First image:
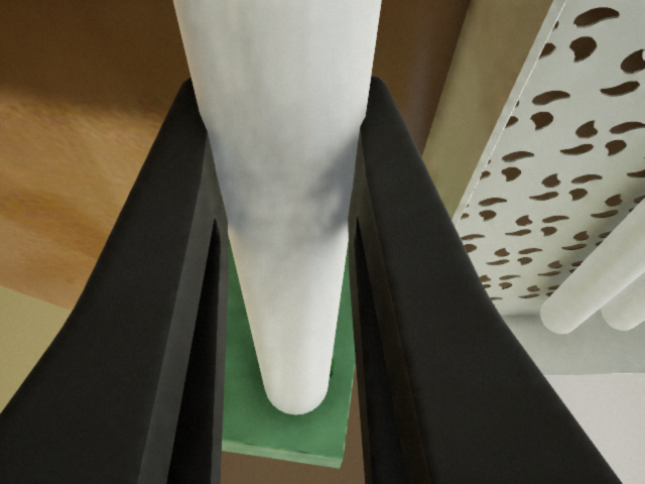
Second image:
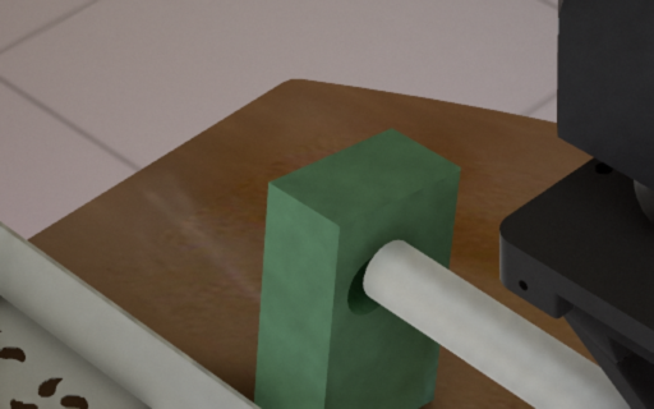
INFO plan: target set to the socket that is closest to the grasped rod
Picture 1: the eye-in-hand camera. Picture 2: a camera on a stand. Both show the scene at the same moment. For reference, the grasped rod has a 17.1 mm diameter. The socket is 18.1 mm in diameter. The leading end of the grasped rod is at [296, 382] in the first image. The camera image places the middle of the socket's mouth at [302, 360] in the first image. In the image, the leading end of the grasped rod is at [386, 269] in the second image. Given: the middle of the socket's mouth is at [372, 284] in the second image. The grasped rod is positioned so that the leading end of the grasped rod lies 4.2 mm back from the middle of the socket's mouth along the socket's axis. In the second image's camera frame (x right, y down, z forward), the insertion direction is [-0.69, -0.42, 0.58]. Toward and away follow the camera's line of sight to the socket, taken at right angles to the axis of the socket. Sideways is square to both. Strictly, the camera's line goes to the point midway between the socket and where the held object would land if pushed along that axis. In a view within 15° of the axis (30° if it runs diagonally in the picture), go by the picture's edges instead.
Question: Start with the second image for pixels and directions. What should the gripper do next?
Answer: Move the grasped rod 5.5 mm down in the image and 4.3 mm away from the camera. Then guide it straight in.
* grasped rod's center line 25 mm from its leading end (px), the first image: [295, 358]
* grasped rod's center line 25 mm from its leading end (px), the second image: [455, 314]
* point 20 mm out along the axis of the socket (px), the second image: [426, 318]
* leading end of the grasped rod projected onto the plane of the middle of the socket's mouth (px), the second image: [375, 262]
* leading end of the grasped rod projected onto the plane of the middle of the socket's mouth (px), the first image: [296, 385]
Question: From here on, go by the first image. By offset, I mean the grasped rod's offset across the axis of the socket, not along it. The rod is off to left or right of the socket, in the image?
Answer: Left
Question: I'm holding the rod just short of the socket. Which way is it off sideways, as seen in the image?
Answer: Left.
